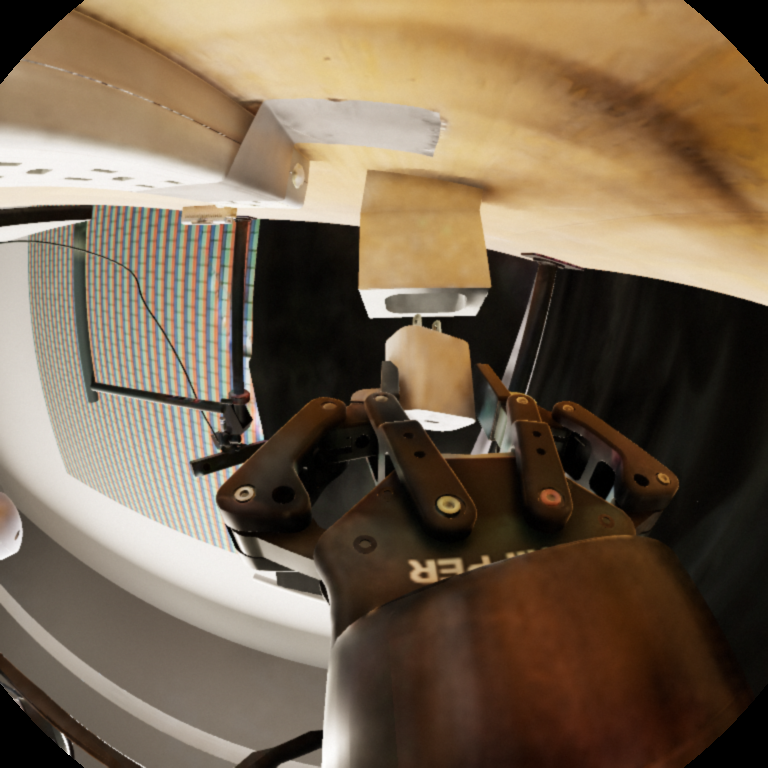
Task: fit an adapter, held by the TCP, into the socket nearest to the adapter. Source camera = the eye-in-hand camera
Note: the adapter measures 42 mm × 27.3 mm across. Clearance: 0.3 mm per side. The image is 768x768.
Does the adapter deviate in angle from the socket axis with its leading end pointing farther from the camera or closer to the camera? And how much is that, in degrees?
Farther, 13.6°
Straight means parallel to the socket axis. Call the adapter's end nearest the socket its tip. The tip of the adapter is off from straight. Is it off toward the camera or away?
away
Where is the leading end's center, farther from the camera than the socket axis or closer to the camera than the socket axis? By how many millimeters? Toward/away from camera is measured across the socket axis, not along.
Farther, 6 mm
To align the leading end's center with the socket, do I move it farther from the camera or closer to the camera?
Closer
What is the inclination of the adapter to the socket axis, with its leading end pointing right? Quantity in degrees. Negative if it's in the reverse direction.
-0.6
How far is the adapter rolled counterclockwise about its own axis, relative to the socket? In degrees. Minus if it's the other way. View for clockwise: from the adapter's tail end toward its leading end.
-32.8
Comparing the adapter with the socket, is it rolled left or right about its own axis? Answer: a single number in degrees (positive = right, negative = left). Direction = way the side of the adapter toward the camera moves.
32.8
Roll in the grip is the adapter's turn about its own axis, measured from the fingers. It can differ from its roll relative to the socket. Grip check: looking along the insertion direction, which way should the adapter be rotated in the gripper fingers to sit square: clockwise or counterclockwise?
Counterclockwise
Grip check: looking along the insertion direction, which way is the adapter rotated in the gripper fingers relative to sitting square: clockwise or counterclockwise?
Clockwise
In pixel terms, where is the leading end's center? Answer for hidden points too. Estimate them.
[426, 318]
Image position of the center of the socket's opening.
[425, 303]
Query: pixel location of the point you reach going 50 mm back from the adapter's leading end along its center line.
[430, 406]
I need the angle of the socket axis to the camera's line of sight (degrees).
68.0°
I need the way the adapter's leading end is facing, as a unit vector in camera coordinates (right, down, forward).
[0.01, -0.93, 0.38]
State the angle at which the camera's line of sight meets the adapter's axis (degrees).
56.9°
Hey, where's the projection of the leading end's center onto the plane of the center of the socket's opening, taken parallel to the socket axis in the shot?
[426, 308]
